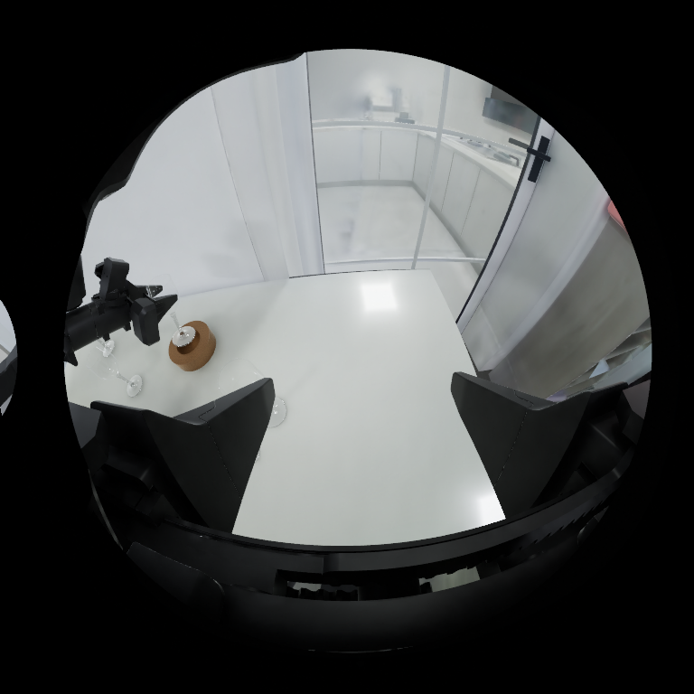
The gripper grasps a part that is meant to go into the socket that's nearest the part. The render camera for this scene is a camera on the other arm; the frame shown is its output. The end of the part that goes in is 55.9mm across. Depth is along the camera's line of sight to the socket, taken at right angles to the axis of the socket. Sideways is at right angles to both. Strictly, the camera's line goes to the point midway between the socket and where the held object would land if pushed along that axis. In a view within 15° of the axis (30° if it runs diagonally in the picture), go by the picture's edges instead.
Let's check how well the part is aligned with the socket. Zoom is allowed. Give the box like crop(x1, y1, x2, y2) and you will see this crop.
crop(110, 270, 240, 400)
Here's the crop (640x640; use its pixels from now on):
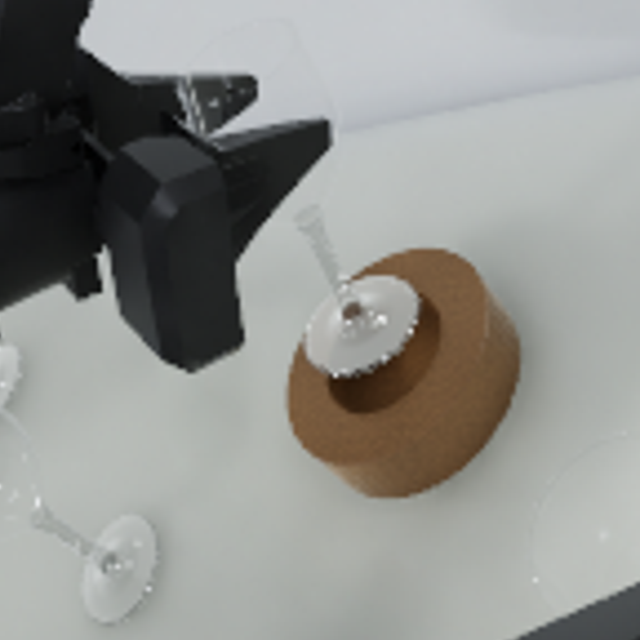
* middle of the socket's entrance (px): (382, 350)
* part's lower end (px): (362, 327)
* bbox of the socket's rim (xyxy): [326, 290, 441, 414]
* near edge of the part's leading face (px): (391, 359)
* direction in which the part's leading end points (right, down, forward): [-0.10, 0.63, 0.77]
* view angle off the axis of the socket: 48 degrees
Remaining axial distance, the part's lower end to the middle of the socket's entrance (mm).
Hard to tell from this far: about 0 to 20 mm. A closer look would settle it.
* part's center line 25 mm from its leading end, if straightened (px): (332, 293)
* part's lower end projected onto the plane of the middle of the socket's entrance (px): (368, 333)
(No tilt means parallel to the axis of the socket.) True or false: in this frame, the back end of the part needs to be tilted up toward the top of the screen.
False
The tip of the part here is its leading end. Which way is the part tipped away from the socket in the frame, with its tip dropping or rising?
dropping
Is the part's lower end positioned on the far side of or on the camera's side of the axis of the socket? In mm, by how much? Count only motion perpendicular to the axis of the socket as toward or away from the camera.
Unclear from this view: probably between 11.0 mm to the far side and 23.0 mm to the far side. I'd look again from closer, or from another side.
